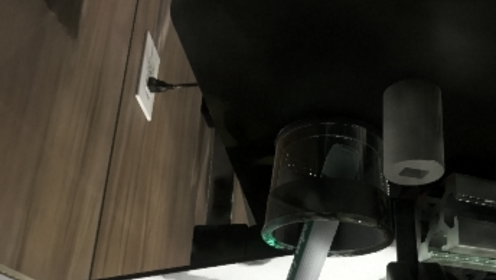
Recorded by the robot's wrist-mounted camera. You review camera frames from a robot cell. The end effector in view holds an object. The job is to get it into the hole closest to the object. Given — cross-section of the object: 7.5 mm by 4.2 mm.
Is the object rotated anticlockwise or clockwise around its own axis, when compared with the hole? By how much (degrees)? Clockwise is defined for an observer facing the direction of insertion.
Unclear from this view: somewhere between 4° clockwise and 32° anticlockwise. A closer look or another angle would help.
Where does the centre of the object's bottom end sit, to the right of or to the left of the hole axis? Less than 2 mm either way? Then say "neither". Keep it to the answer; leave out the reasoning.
left
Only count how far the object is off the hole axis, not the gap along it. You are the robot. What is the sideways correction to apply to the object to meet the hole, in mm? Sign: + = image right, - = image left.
+4.3 mm
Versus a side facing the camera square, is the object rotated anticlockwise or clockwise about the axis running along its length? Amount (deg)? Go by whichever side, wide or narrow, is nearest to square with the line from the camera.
Can't tell exactly from this view: probably between 26° clockwise and 10° anticlockwise. I'd look again from closer, or from another side.
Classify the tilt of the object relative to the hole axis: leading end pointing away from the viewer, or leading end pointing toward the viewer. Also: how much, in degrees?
away, 13°
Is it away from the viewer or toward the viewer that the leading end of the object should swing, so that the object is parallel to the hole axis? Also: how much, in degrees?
toward, 13°
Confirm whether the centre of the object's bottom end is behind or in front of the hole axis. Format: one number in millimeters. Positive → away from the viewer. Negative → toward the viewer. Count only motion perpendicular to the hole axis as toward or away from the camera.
-3.9
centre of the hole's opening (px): (413, 173)
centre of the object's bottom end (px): (403, 201)
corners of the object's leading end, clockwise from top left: (394, 198), (413, 198), (412, 204), (393, 204)
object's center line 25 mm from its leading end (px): (406, 256)
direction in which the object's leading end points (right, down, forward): [0.03, -0.86, 0.50]
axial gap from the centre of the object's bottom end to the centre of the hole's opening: 13.7 mm
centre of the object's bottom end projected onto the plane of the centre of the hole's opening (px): (403, 169)
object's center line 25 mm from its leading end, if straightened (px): (404, 262)
